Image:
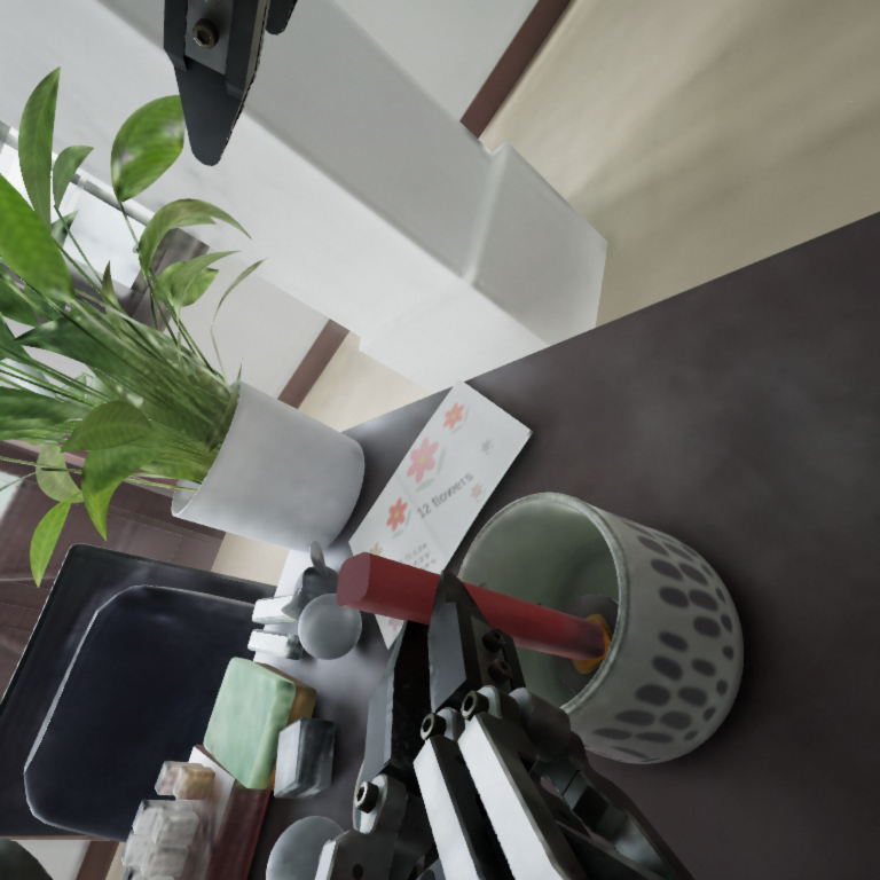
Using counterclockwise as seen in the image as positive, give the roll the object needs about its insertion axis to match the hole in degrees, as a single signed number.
20

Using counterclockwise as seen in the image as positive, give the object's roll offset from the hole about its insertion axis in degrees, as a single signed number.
-20

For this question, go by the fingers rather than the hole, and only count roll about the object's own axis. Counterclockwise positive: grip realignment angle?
+31°

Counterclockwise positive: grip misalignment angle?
-31°

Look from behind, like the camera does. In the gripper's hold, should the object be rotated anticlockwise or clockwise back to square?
It should be rotated anticlockwise by 31 degrees.

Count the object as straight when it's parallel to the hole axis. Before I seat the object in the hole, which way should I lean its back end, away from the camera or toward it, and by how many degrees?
Away from the camera, by 3 degrees.

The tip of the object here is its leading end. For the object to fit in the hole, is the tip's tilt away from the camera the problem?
Yes

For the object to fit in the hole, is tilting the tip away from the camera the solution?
No

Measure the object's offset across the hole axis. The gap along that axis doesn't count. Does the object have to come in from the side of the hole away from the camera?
No

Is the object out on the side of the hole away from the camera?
No

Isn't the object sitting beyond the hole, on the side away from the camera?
No

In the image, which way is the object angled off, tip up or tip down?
Tip up
